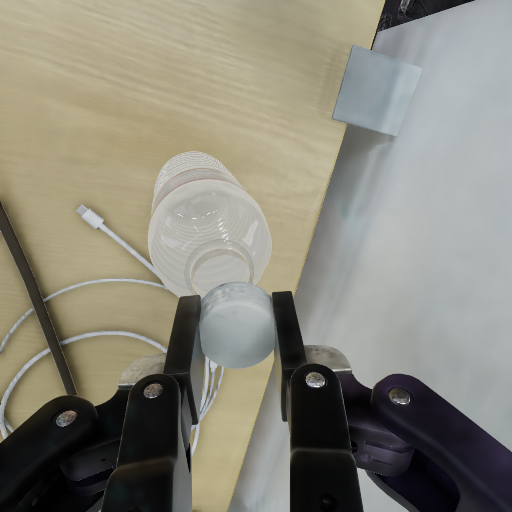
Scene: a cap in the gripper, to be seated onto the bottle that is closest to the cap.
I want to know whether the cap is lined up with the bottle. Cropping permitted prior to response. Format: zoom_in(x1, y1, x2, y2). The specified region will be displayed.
zoom_in(130, 220, 320, 410)
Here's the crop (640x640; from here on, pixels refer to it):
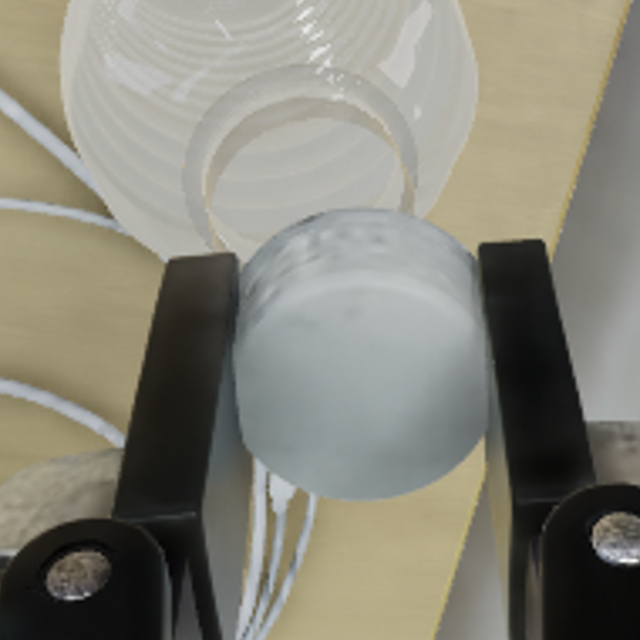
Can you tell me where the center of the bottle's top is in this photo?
[305, 189]
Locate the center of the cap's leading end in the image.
[362, 328]
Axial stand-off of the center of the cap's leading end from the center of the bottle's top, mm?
32 mm
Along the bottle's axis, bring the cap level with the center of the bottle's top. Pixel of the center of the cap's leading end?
[320, 200]
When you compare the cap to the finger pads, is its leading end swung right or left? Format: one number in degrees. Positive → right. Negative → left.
-0.7
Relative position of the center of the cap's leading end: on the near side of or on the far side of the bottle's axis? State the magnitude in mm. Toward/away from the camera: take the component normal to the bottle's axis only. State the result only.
far side, 2 mm
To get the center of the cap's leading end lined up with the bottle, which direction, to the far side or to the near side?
near side
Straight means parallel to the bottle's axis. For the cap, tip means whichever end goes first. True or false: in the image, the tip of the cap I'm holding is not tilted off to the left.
True
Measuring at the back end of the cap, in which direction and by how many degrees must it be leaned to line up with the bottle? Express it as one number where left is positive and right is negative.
-9.1°
